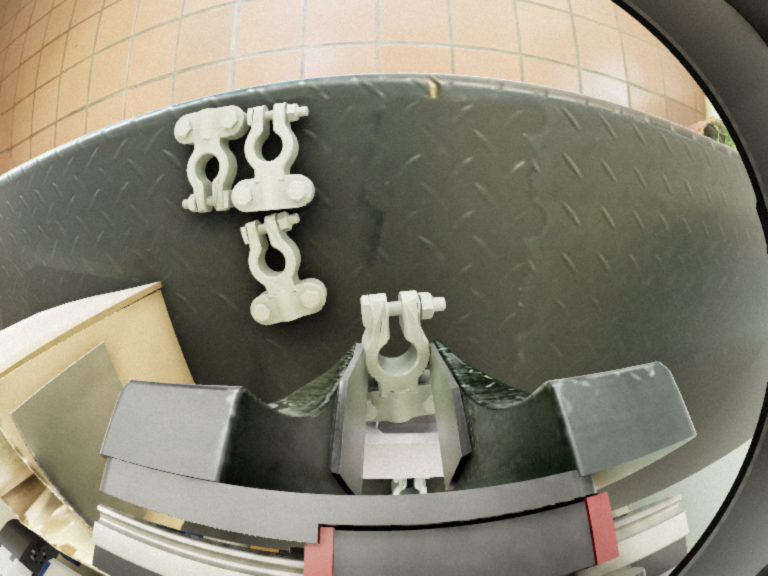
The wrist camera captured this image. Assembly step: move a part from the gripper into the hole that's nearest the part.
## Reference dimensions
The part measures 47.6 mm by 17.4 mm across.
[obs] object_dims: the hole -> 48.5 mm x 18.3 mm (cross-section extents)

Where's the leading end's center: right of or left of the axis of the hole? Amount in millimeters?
Left, 13.5 mm
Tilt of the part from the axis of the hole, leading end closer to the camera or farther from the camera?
Closer
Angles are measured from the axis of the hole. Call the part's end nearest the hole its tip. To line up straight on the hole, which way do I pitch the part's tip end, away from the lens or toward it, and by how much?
Away from the lens, 10.1°
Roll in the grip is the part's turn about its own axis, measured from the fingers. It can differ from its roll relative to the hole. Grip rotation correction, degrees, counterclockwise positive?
-7.5°
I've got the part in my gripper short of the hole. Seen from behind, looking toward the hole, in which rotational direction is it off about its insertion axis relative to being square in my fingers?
Counter-clockwise
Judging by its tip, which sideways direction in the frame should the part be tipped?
Left
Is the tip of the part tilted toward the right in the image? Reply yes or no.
yes
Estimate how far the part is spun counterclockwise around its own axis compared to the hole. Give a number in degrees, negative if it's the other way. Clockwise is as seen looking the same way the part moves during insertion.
6.0
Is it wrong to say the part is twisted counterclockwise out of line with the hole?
No
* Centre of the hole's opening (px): (425,418)
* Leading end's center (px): (398,412)
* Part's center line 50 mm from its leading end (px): (394,320)
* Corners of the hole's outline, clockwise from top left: (376,404), (468,402), (475,429), (376,433)
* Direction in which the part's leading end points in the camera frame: [0.05, 0.94, 0.34]
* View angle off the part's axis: 48.4 deg
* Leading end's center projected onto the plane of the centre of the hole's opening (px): (397,417)
